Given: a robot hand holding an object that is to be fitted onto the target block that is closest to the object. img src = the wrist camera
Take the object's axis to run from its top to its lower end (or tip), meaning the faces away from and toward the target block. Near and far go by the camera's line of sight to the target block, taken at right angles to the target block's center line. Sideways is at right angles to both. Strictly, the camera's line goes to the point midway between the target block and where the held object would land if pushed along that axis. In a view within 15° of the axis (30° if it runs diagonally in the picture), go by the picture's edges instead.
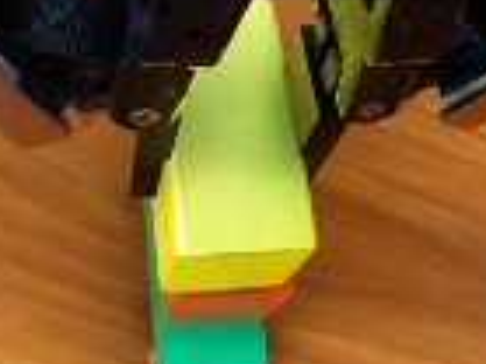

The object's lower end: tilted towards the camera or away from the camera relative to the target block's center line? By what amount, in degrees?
away, 1°
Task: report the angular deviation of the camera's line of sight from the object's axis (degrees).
26°
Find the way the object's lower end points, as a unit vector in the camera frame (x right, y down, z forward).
[0.00, 0.38, 0.93]
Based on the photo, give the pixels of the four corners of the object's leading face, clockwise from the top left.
(139, 64), (249, 62), (283, 286), (159, 294)
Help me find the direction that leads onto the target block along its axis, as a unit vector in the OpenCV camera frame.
[0.00, 0.39, 0.92]
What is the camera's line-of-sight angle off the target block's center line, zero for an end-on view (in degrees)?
27°
